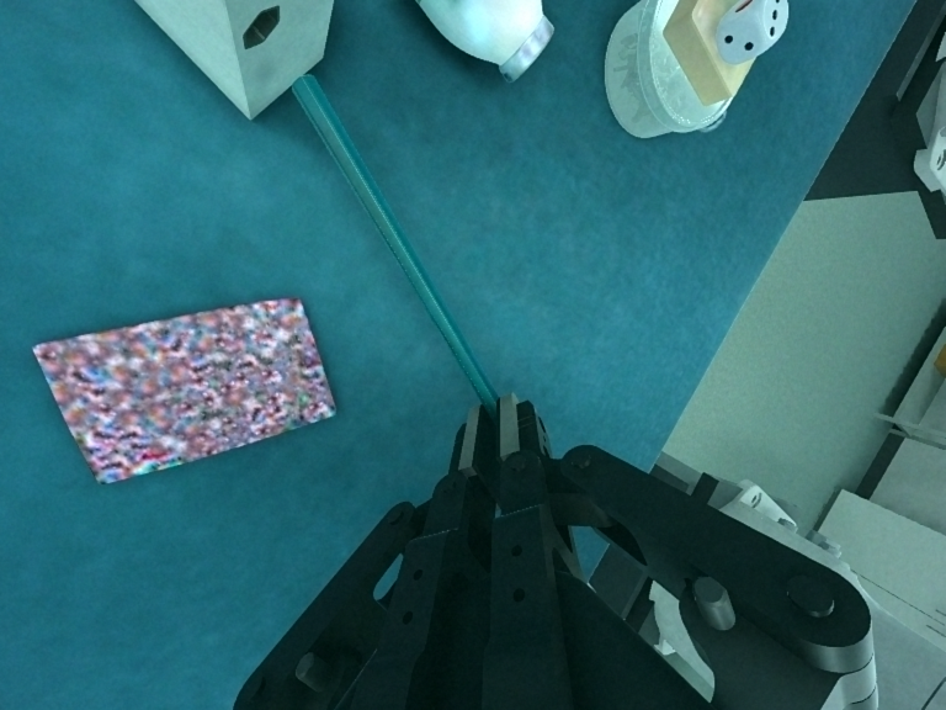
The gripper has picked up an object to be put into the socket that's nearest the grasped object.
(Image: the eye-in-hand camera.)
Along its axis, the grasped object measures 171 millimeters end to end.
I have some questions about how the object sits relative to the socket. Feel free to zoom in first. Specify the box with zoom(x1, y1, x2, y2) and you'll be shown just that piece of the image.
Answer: zoom(200, 0, 420, 220)
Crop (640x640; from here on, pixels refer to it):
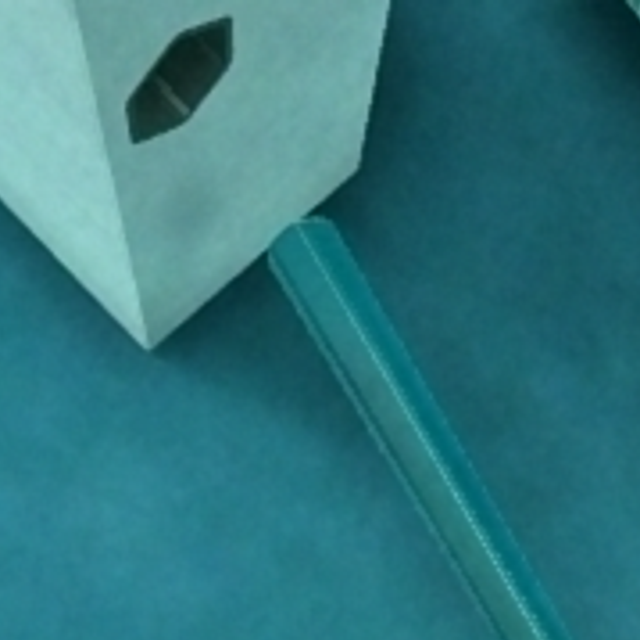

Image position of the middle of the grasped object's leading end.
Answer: (296, 236)

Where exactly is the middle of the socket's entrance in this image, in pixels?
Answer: (181, 81)

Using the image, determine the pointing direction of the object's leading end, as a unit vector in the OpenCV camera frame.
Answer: [-0.46, -0.80, -0.38]

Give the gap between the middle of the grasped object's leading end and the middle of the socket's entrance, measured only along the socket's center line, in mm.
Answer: 9.9 mm

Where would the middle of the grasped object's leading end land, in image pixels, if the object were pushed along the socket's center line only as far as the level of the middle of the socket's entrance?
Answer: (204, 127)

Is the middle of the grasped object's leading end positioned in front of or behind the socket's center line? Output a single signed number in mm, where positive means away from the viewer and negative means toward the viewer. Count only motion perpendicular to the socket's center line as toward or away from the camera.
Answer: 9.7

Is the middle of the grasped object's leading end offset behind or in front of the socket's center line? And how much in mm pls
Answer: behind, 9.7 mm

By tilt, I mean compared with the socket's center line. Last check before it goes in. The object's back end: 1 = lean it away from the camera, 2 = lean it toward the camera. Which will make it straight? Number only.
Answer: 1

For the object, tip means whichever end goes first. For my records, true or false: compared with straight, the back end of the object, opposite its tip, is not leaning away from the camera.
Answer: True

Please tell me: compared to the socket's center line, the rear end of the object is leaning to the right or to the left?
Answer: left

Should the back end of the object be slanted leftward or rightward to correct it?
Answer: It should be slanted rightward.
